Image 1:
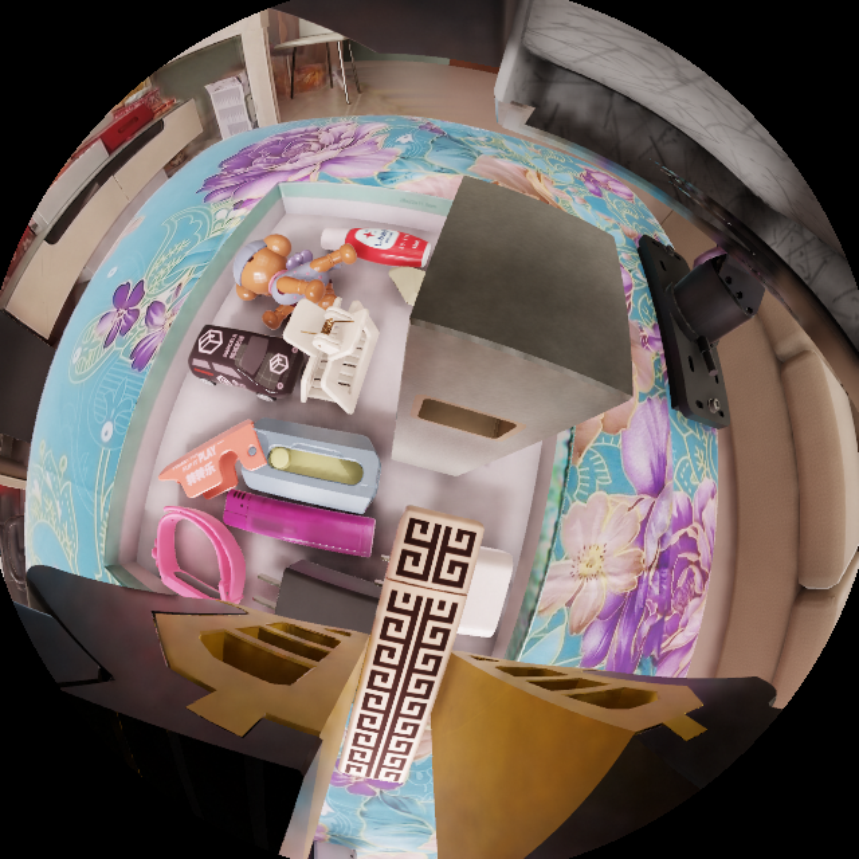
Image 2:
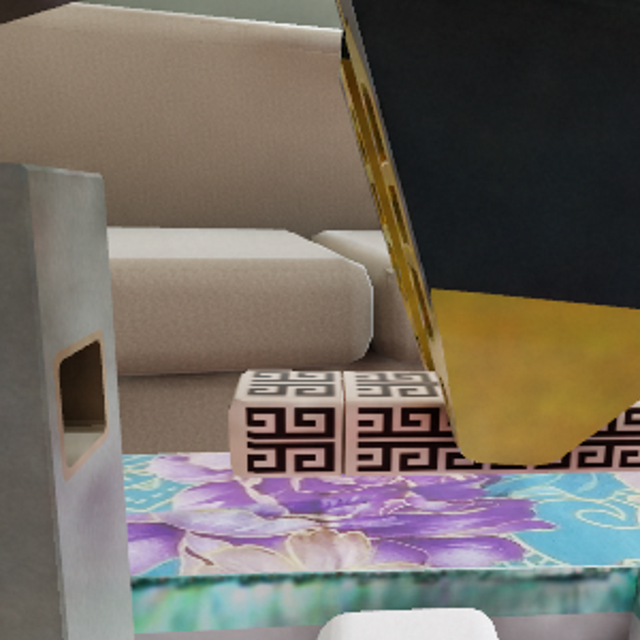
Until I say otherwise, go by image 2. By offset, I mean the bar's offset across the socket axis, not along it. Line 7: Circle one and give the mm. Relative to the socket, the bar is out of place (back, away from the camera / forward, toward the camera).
Back, away from the camera, 2 mm
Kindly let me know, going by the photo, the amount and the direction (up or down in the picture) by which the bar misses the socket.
Down, 3 mm
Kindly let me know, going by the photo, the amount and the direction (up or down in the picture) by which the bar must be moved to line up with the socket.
Up, 3 mm
